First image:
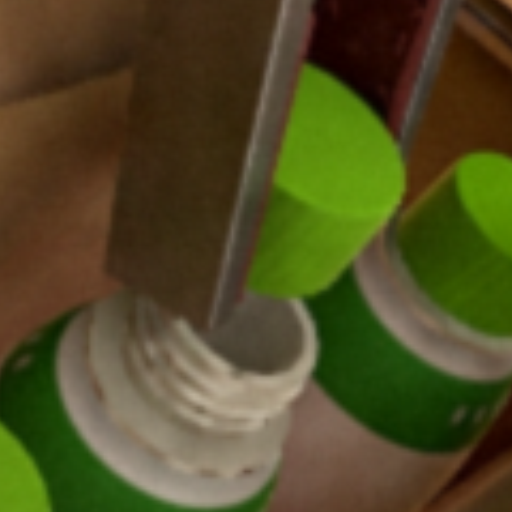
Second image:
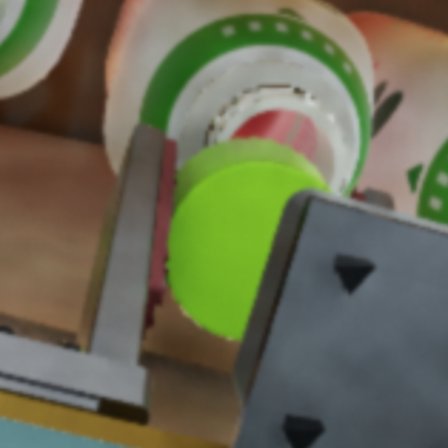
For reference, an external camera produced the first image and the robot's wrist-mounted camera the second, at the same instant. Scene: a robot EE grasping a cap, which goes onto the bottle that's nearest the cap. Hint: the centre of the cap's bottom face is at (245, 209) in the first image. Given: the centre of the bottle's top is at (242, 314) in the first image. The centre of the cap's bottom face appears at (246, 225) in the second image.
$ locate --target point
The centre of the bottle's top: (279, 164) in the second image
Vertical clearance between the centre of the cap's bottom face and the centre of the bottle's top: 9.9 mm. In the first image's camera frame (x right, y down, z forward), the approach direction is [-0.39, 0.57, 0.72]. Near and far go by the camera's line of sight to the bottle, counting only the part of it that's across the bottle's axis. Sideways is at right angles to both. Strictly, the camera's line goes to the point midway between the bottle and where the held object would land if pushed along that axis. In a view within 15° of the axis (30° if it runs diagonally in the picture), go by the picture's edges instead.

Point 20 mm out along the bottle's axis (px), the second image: (296, 190)
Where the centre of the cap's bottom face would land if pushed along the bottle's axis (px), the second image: (240, 211)
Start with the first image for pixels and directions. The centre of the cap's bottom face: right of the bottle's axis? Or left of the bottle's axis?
Left
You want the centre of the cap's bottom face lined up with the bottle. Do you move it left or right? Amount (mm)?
Right, 9.1 mm
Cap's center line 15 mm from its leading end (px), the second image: (256, 250)
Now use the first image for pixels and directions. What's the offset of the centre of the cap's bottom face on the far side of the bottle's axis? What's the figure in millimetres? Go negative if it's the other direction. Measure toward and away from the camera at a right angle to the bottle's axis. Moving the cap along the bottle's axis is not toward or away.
6.3
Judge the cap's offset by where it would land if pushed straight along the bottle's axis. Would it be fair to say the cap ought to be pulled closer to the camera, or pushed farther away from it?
pulled
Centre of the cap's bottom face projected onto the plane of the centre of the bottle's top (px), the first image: (210, 253)
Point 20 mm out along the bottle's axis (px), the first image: (321, 223)
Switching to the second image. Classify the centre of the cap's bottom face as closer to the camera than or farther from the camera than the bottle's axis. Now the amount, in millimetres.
Farther, 4.4 mm
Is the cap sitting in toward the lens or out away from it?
out
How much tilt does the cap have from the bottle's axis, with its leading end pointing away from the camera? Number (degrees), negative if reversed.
0
